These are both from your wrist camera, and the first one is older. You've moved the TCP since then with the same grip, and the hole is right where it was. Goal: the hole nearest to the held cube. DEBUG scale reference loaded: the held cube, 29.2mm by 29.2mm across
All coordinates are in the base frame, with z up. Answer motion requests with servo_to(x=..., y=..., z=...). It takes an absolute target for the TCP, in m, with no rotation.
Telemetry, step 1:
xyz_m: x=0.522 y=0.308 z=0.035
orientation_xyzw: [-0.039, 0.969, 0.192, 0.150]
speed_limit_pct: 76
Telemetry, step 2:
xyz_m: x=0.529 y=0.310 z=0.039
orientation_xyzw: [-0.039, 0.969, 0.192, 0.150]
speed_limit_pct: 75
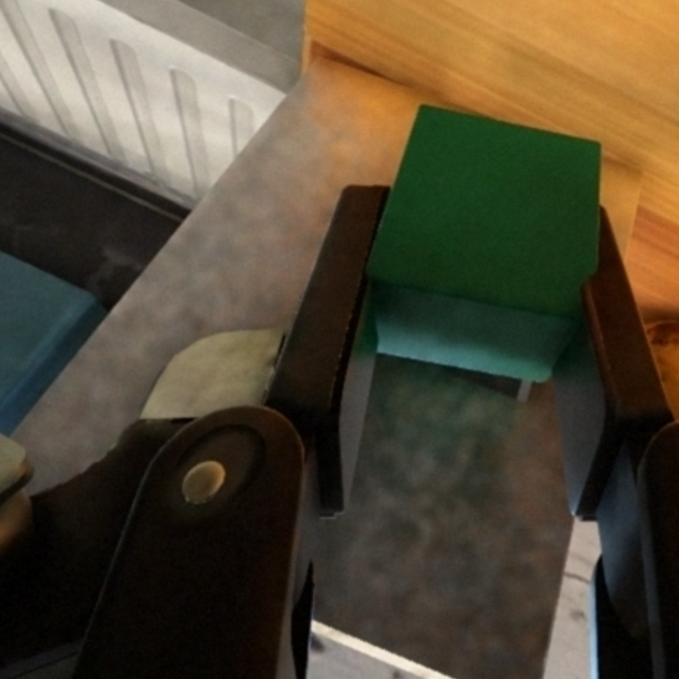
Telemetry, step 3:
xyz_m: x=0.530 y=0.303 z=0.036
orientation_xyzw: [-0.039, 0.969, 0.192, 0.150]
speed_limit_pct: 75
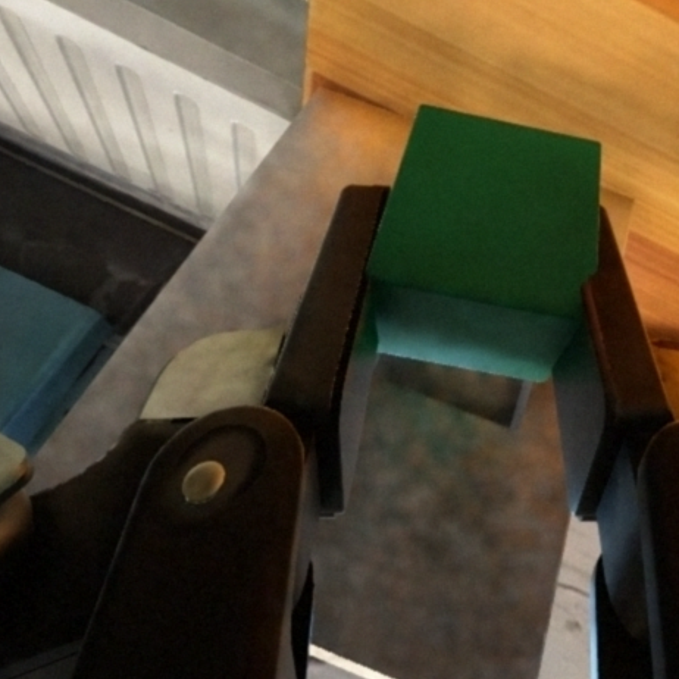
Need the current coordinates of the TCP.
x=0.530 y=0.303 z=0.036

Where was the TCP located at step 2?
x=0.529 y=0.310 z=0.039

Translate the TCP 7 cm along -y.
servo_to(x=0.530, y=0.233, z=0.036)
